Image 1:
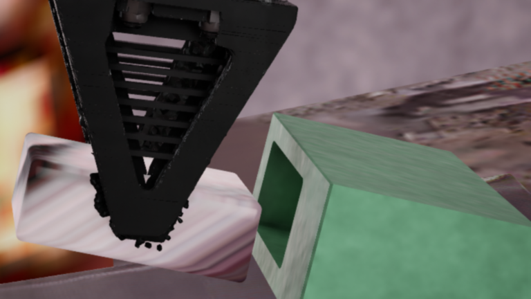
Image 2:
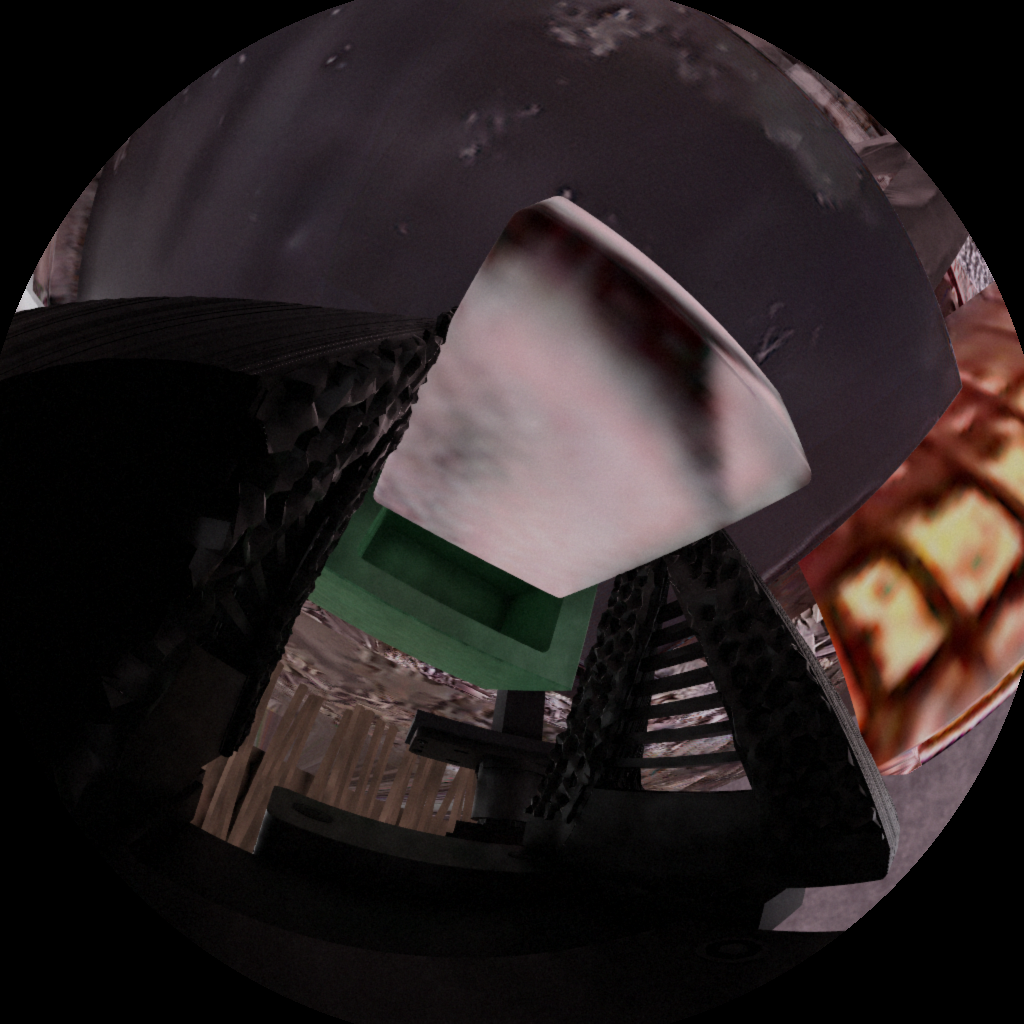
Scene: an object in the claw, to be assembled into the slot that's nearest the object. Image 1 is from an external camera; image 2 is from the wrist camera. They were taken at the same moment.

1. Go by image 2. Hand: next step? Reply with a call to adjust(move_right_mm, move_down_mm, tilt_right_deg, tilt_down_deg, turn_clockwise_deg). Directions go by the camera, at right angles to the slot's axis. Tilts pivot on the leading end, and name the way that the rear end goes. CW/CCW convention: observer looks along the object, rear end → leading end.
adjust(1.7, 9.9, -1, 1, 3)
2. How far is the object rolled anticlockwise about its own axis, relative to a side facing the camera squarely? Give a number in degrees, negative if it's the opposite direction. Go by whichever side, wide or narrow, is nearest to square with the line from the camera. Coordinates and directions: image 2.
22
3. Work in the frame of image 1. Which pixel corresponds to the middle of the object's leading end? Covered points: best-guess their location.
[242, 226]
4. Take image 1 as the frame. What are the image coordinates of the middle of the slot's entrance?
[276, 202]
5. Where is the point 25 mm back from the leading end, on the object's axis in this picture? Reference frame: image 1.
[161, 211]
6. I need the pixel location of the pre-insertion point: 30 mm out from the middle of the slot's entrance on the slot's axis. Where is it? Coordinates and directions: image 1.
[181, 181]
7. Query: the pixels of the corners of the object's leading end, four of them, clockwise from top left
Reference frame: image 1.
[238, 173], [264, 205], [245, 284], [222, 246]
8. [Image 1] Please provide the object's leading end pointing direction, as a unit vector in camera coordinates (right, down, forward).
[0.96, 0.20, 0.18]
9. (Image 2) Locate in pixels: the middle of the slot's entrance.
[475, 564]
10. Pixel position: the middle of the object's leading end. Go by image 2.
[485, 516]
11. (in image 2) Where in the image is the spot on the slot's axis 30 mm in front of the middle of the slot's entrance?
[533, 523]
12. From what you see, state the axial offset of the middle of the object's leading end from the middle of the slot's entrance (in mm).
9.6
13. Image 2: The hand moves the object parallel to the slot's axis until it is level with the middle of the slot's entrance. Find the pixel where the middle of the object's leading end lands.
[471, 530]
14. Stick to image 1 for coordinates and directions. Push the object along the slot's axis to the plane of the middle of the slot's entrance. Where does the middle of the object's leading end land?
[272, 233]
